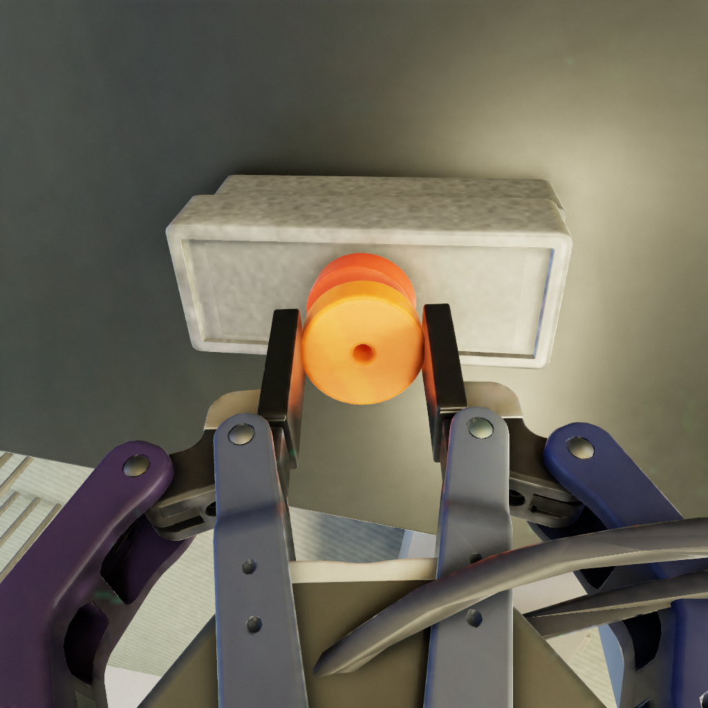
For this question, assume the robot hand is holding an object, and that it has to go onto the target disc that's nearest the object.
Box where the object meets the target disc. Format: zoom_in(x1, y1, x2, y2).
zoom_in(230, 180, 480, 430)
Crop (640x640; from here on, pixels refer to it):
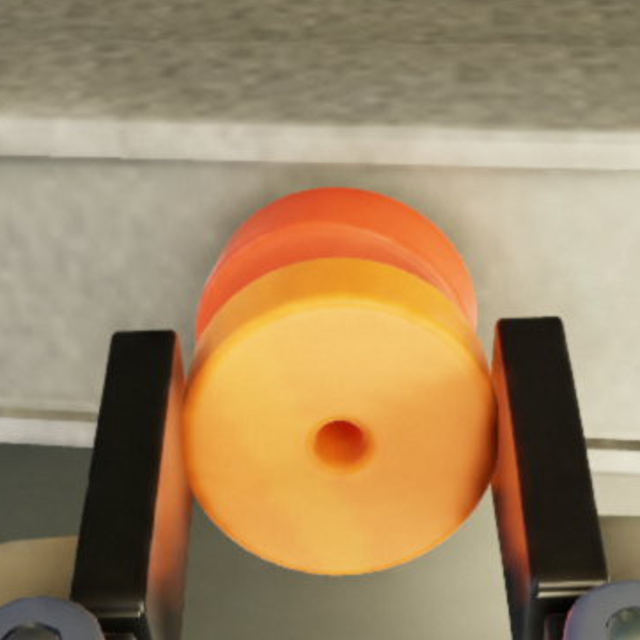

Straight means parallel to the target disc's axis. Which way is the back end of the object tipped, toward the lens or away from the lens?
Toward the lens

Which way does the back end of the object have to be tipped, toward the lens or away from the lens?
Away from the lens

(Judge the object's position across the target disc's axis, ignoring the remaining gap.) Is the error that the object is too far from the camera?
No

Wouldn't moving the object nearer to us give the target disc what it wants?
No
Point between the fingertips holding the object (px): (338, 392)

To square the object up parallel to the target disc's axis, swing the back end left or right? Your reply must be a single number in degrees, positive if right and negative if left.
-7

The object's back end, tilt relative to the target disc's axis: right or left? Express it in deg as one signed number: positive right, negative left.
7
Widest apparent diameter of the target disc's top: 280 px
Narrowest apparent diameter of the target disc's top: 241 px
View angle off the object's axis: 27°
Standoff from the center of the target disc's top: 12.5 mm
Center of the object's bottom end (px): (338, 396)
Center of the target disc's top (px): (330, 353)
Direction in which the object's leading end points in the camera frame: [0.00, -0.49, 0.87]
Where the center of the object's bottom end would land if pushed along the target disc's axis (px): (351, 342)
